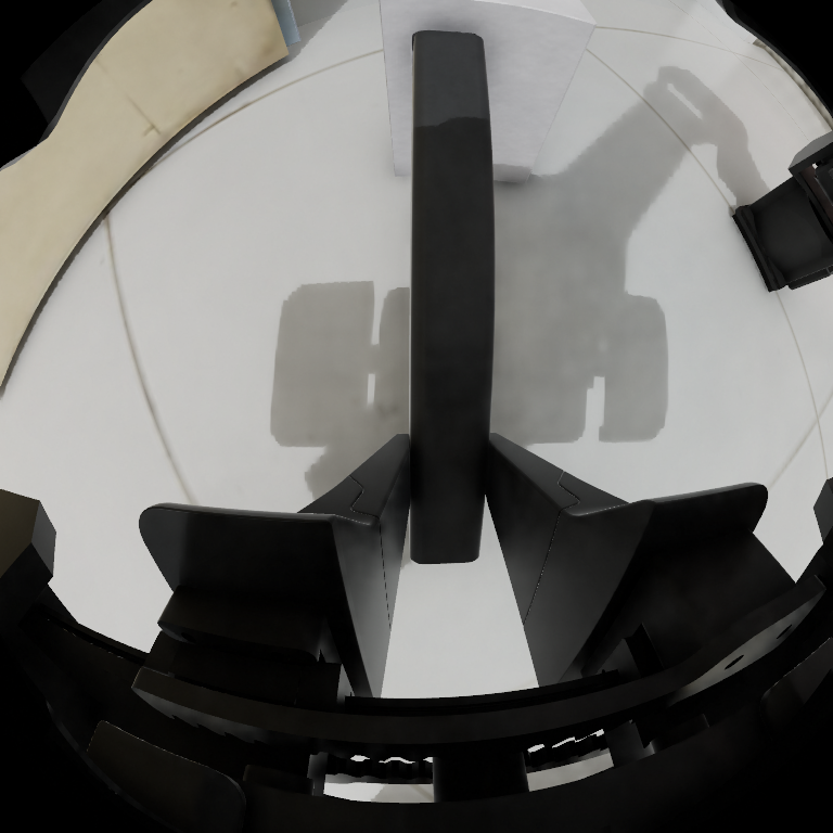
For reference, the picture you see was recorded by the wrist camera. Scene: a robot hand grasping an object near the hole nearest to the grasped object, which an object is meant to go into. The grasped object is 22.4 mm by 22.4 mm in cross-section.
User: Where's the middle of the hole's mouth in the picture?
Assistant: [445, 57]
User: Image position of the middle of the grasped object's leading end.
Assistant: [446, 51]
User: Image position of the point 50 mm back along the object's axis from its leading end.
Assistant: [449, 164]
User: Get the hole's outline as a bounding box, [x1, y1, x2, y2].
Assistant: [410, 30, 484, 83]
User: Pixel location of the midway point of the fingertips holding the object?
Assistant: [439, 449]
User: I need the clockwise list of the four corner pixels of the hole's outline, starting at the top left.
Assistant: [410, 30], [484, 34], [476, 83], [411, 80]
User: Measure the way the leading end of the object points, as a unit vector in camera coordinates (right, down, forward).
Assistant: [0.01, -0.97, -0.23]
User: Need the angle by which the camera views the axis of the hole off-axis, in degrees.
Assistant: 32°
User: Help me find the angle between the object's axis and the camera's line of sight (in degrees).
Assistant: 45°
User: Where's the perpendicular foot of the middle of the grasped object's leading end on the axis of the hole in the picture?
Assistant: [446, 63]
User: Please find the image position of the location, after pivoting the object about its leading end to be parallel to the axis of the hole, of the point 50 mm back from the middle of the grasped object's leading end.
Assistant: [452, 139]
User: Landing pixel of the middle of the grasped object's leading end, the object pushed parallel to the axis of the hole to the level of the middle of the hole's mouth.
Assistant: [446, 45]
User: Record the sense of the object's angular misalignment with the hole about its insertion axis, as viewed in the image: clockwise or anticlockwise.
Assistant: clockwise
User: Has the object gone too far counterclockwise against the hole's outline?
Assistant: No
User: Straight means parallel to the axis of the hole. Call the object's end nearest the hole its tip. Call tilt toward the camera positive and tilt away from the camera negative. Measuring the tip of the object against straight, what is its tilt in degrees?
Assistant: +15°
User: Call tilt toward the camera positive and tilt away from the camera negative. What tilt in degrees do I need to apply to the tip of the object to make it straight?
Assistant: -15°
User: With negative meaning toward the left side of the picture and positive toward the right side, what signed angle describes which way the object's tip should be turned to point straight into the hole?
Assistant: -2°
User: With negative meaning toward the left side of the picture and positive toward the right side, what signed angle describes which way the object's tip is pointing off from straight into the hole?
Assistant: +2°
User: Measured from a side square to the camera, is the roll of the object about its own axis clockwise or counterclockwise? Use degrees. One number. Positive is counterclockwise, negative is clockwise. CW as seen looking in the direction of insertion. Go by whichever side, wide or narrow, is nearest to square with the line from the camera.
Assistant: -7
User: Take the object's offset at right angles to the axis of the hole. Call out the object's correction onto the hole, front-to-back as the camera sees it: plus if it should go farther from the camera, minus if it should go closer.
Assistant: +5.6 mm
